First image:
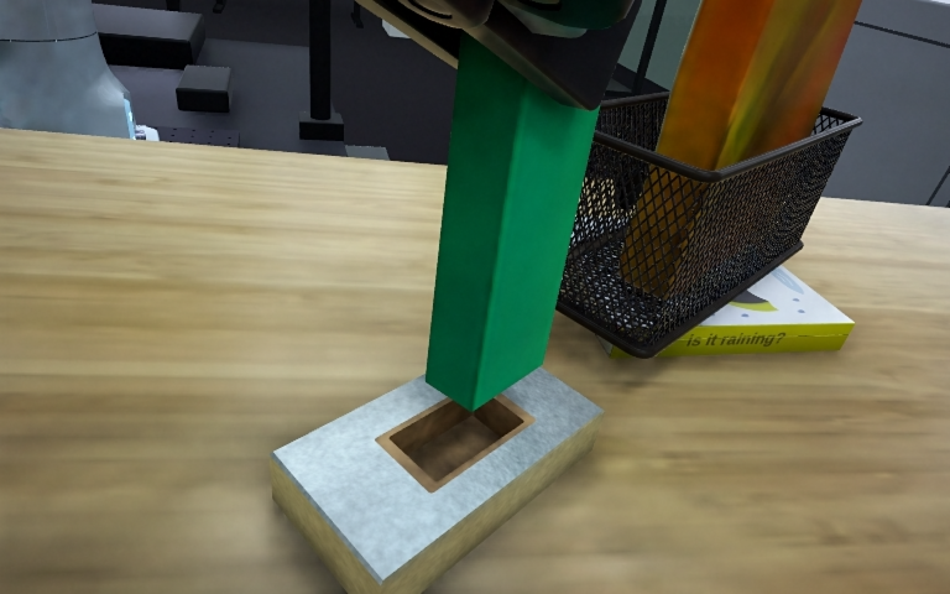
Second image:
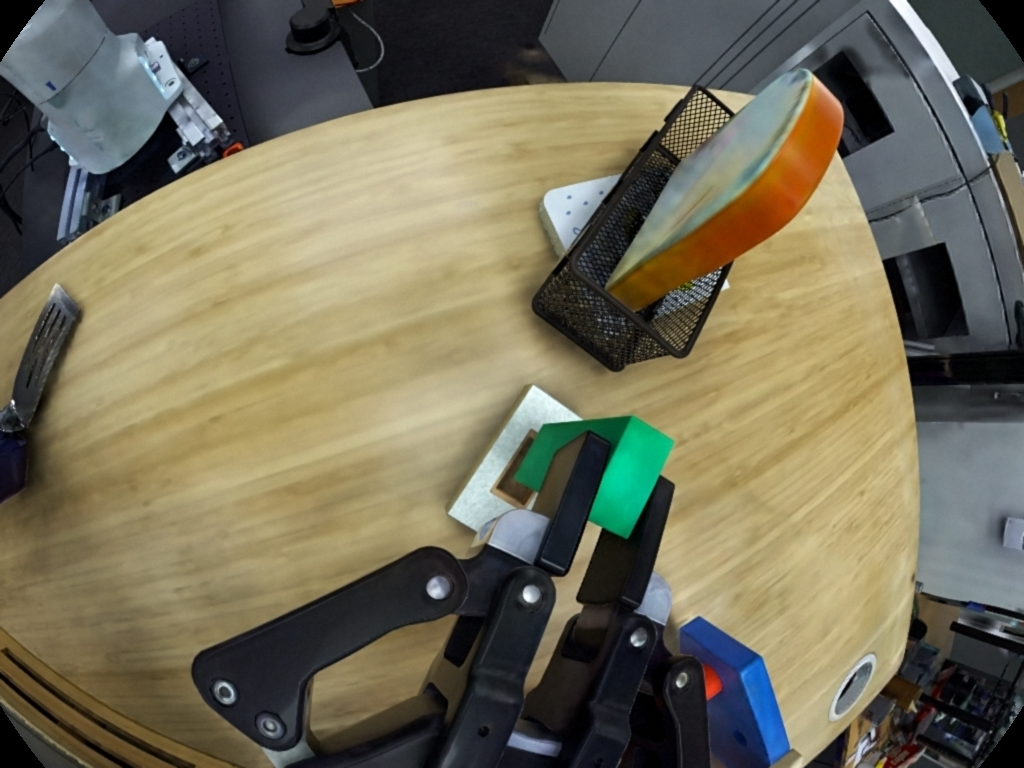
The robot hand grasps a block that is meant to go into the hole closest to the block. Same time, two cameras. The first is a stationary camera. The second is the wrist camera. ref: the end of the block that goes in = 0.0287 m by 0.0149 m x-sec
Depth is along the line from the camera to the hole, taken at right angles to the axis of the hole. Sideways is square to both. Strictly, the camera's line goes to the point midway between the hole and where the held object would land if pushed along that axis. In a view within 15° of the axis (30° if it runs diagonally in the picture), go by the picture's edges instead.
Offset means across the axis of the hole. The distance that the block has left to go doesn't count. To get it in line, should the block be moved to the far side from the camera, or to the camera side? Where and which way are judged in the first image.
To the camera side, 7.3 mm.
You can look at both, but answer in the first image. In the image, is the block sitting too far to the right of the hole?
Yes
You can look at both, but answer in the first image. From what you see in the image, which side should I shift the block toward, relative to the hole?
The left
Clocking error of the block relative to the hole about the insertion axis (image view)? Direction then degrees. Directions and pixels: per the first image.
CCW 4 deg
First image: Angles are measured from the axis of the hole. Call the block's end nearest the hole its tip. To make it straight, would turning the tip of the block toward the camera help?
No
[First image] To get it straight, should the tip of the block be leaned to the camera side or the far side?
Lean it 4° to the far side.
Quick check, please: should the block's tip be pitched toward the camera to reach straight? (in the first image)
No
